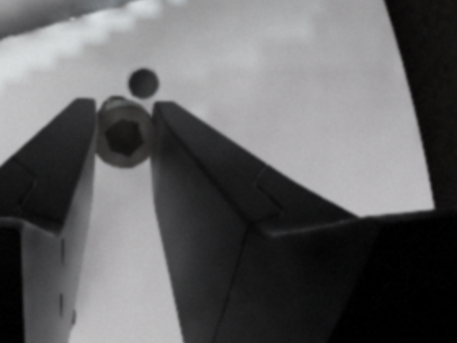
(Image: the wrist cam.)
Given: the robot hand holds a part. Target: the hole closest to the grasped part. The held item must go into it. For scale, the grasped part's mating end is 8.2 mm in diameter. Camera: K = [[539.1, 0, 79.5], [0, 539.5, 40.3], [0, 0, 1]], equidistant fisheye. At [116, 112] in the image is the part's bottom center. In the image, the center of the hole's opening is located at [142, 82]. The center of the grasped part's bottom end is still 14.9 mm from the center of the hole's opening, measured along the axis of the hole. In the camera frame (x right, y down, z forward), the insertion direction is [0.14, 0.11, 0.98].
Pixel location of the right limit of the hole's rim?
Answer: [159, 81]
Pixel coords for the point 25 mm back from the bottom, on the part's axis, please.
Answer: [123, 133]
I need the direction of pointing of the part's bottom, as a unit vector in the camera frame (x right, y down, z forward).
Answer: [0.01, -0.04, 1.00]
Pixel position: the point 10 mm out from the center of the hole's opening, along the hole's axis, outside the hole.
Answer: [141, 80]
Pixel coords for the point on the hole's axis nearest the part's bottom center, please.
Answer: [141, 79]
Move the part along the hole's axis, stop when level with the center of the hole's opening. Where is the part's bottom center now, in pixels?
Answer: [120, 110]
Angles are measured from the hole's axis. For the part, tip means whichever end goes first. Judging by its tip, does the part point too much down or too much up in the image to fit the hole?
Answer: up
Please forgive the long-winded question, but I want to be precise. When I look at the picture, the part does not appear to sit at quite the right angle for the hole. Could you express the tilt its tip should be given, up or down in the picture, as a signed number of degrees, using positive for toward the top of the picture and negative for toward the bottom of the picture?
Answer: -9°
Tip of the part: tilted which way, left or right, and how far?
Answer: 7° to the left
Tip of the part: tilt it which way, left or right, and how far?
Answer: 7° to the right
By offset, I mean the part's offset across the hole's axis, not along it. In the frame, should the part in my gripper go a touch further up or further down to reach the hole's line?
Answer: up
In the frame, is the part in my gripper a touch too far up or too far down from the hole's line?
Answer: down
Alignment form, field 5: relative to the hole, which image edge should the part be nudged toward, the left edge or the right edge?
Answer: Right edge
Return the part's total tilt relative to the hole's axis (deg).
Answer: 12°
